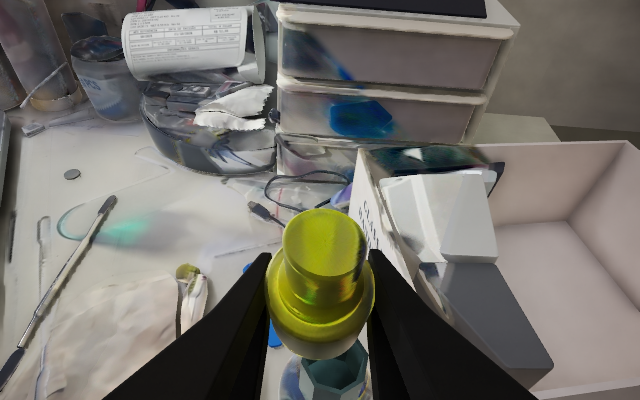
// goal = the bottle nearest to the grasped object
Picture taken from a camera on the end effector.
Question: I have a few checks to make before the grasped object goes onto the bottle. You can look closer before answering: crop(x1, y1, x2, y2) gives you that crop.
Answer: crop(130, 50, 470, 390)
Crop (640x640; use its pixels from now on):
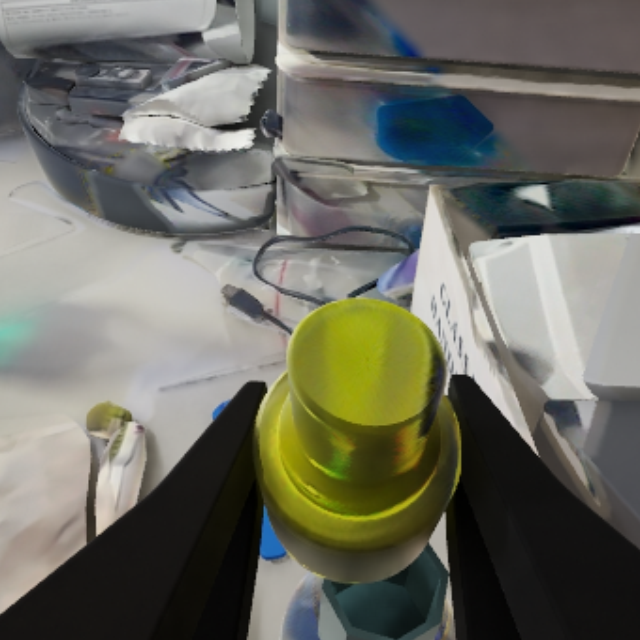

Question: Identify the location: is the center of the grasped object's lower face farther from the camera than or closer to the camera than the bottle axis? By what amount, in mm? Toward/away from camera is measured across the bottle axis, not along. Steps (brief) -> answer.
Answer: Lower end at (352, 489), bottle at (386, 580)
Gap along the axis ≈ 25.9 mm
Pushed straight on, it lands at (343, 561)
Its miss has a component of 10.5 px farther from the camera
Scale that way ≈ 5.29 px/mm
Offset = 10.5 / 5.29 = 2.0 mm
Answer: Farther, 2.0 mm

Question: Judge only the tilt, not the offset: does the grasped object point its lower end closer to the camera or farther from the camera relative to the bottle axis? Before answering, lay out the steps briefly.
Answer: If it were straight, the grasped object would be seen about 30° from end-on
It's seen about 15° from end-on
Its upper end leans 30 - 15 = 15° closer to the camera, so its lower end points farther from the camera
Answer: Farther

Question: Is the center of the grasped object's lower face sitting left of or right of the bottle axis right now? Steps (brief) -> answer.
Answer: Lower end at (352, 489), bottle at (386, 580)
Gap along the axis ≈ 25.9 mm
Pushed straight on, it lands at (343, 561)
Its miss has a component of 46.5 px left
Scale that way ≈ 5.44 px/mm
Offset = 46.5 / 5.44 = 8.5 mm
Answer: Left

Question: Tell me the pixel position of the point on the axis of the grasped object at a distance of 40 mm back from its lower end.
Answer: (363, 393)

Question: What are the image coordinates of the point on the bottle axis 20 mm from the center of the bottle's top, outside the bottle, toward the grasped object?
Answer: (398, 528)

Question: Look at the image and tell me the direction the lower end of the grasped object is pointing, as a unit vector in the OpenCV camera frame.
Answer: [-0.04, 0.52, 0.86]

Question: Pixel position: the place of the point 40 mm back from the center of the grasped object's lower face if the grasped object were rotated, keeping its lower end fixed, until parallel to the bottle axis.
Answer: (373, 321)

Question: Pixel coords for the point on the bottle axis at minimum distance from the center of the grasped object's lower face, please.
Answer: (402, 511)
